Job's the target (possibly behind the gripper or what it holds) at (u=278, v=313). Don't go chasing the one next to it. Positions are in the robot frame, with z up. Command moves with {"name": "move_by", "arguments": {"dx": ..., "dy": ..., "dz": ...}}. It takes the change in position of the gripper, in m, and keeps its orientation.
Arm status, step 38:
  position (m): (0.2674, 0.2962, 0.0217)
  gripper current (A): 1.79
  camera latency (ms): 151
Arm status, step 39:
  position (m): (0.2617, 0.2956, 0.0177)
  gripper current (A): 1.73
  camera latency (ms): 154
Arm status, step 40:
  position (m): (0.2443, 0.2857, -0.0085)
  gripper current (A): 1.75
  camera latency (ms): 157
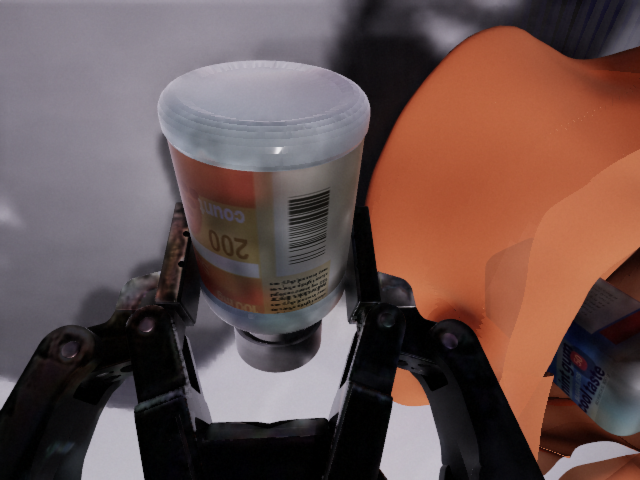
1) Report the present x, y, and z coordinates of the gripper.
(0.2443, 0.2857, -0.0085)
